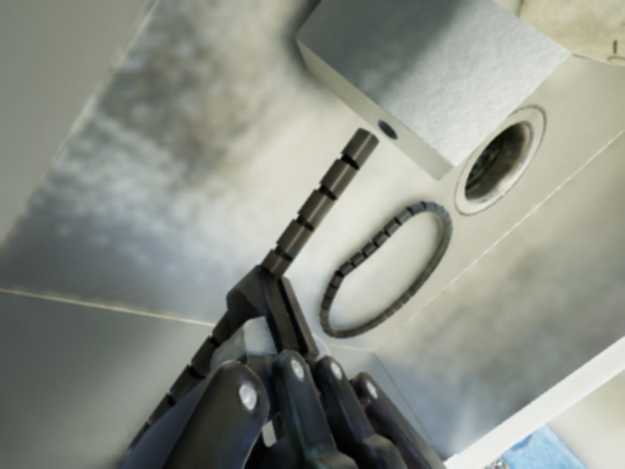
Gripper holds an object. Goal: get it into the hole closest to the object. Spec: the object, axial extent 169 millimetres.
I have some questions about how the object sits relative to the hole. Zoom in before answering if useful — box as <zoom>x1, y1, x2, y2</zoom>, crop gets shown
<zoom>270, 40, 430, 200</zoom>
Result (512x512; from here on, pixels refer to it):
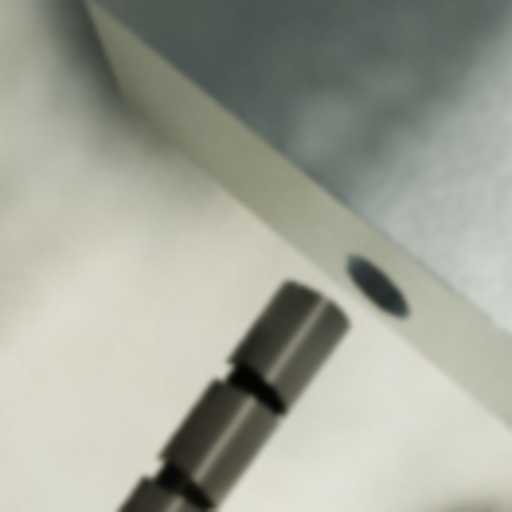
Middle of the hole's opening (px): (376, 287)
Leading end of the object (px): (320, 300)
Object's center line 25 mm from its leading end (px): (207, 455)
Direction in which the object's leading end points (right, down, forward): [0.59, -0.81, -0.03]
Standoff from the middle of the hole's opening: 7 mm
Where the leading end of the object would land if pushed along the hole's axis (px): (361, 254)
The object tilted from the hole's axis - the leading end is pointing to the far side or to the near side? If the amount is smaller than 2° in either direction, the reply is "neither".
Far side
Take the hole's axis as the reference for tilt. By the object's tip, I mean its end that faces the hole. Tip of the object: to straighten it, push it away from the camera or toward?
Toward
